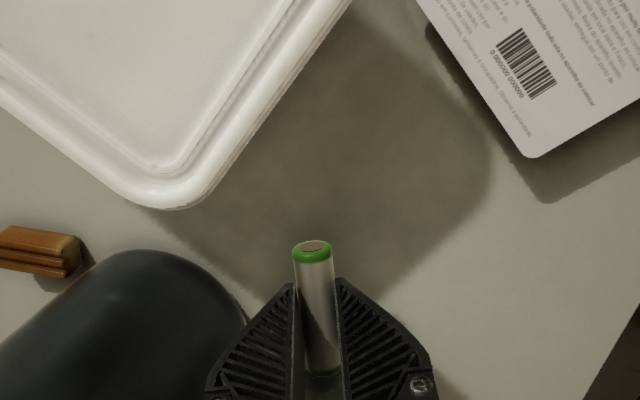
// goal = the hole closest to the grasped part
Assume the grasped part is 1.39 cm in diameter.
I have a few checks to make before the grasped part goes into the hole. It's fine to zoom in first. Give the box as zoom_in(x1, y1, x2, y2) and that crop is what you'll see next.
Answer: zoom_in(210, 180, 430, 400)
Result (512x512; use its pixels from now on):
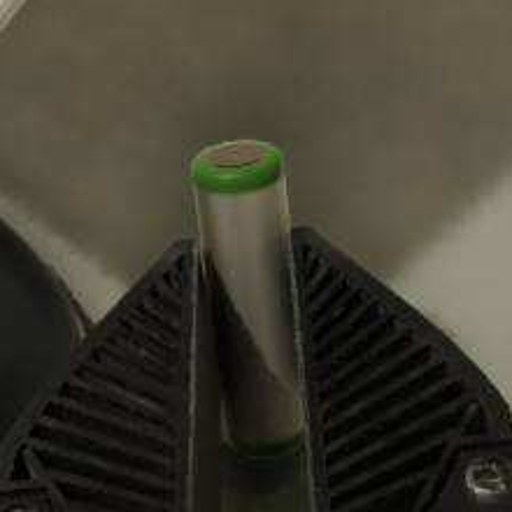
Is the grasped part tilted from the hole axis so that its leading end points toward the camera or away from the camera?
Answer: toward
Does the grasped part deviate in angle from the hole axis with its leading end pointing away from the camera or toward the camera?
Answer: toward
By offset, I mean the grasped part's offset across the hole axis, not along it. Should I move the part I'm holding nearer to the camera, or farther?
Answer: I should move it nearer.
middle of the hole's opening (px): (258, 460)
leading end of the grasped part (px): (269, 440)
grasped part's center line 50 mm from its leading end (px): (236, 155)
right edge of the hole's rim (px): (303, 455)
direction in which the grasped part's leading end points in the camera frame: [0.10, 0.95, 0.28]
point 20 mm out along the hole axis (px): (247, 360)
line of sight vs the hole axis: 47.2 degrees
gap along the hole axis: 0.8 mm
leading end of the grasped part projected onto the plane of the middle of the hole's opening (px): (269, 443)
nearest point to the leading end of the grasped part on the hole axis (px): (257, 457)
